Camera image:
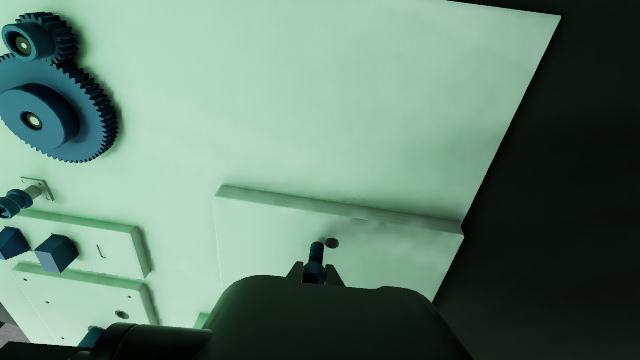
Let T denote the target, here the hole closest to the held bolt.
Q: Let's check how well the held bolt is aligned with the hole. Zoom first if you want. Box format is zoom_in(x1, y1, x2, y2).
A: zoom_in(250, 190, 350, 290)
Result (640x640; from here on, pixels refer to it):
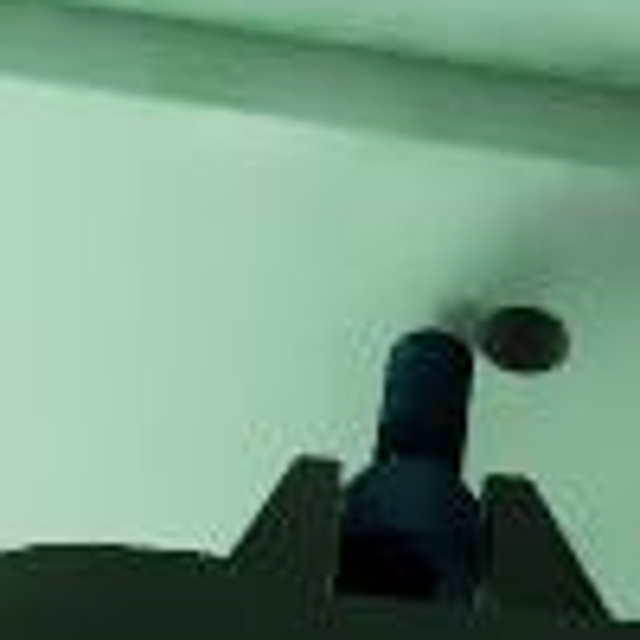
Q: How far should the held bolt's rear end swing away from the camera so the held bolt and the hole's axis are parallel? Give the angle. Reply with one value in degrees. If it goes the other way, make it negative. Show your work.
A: If it were straight, the held bolt would be seen about 45° from end-on
It's seen about 41° from end-on
Its rear end leans 45 - 41 = 4° towards the camera, so its leading end points away from the camera
=> 4
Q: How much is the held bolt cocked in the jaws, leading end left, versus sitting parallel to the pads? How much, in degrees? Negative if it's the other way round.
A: -4
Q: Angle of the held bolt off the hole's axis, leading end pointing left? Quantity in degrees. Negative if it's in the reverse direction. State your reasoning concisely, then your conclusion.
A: Leading end at (431, 357)
20 mm back along its center line: (408, 511)
If it were straight, that would be at (405, 522)
The difference has a component of 2.2 px right
At about 11.48 px/mm, that's 2.2 / 11.48 = 0.2 mm
Its rear end leans asin(0.2 / 20) = 1° that way, so its leading end points left
=> 1
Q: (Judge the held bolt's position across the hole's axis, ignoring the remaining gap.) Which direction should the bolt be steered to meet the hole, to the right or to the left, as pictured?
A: It should be steered to the right.
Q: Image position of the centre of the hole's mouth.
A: (524, 341)
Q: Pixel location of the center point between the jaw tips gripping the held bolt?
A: (393, 508)
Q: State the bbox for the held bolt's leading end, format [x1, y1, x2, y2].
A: [388, 324, 474, 390]
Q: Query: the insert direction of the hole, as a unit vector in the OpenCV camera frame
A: [0.11, -0.54, 0.83]
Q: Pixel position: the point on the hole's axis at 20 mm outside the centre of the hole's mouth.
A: (507, 501)
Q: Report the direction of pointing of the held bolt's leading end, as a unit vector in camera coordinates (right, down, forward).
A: [0.09, -0.48, 0.87]
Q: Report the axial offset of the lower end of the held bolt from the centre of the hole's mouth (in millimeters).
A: 4.0
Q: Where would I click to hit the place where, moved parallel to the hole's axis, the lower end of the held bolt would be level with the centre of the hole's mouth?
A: (435, 328)
